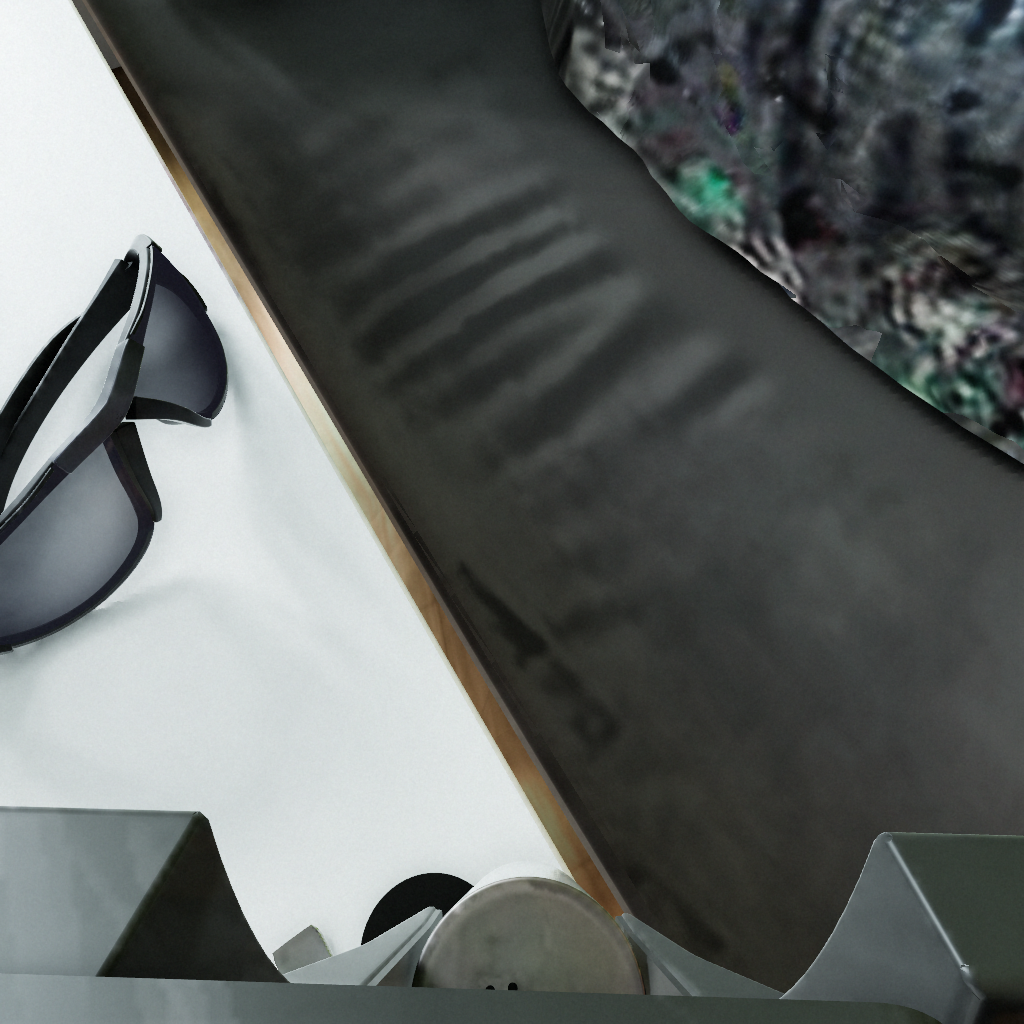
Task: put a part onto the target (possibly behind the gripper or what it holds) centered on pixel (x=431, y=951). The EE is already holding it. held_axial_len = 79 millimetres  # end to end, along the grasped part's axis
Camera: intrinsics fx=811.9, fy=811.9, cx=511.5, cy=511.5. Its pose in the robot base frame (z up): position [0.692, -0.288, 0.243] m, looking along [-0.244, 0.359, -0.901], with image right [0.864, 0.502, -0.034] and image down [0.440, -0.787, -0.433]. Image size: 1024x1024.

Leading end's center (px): (527, 938)
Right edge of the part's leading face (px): (599, 938)
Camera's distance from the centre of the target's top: 21.0 cm
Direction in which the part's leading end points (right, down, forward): [0.02, 0.37, 0.93]
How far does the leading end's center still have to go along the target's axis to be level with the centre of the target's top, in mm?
Hard to tell from nearly end-on: about 0 to 12 mm. A side view would help.
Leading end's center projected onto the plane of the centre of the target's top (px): (527, 938)
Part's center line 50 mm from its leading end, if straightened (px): (522, 950)
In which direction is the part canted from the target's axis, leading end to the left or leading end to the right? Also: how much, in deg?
Left, 1°
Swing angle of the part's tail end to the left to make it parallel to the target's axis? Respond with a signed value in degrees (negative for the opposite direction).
+1
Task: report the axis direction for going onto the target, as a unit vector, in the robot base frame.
[0.00, 0.00, -1.00]
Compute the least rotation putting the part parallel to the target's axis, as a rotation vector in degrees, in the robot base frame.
[-3, -3, 0]
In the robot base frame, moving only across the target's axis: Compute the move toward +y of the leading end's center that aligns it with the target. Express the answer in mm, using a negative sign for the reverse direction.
-13
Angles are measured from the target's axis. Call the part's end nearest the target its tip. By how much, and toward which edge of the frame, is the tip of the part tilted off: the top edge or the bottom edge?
4° toward the top edge
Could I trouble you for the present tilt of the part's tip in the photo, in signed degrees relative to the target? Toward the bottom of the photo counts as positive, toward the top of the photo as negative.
-4°
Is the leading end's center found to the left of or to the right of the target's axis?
Right
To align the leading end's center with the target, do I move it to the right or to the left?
Left
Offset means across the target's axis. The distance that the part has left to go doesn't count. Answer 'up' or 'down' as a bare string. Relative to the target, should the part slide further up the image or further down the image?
down
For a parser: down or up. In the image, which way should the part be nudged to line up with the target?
down
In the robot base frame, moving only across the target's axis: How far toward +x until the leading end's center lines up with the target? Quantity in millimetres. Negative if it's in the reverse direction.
-18
